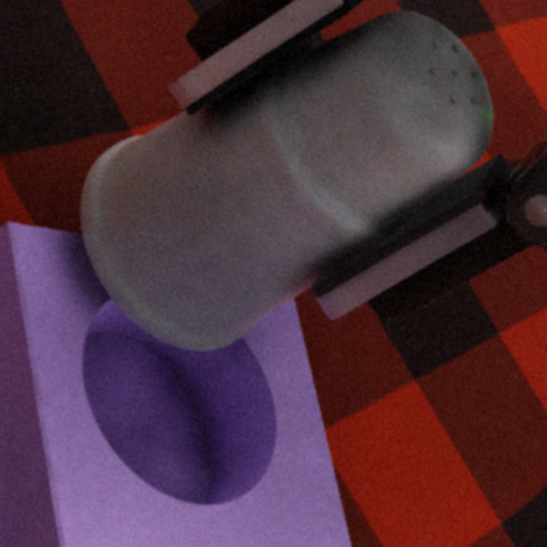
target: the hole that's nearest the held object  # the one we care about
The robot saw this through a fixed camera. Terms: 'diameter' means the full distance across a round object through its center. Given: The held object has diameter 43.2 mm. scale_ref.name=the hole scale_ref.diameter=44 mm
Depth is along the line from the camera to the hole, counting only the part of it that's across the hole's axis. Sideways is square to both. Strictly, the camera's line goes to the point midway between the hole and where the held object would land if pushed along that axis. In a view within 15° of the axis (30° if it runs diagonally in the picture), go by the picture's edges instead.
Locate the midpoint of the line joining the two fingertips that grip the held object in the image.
(258, 198)

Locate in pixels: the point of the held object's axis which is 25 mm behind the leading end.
(260, 192)

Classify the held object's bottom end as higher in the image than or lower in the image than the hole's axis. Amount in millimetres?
23.6 mm higher

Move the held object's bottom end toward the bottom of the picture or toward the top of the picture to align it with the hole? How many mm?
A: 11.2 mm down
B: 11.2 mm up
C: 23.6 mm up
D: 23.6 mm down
D

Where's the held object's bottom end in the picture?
(172, 245)

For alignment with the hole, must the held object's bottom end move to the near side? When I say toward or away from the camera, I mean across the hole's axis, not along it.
Yes

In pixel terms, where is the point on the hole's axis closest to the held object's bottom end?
(203, 379)

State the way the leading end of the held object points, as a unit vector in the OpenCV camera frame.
[-0.72, 0.38, 0.59]

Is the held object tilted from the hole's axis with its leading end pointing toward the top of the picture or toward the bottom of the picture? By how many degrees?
4° up

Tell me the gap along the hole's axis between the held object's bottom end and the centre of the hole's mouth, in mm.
6.2

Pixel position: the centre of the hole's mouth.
(183, 393)

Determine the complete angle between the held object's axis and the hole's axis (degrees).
4
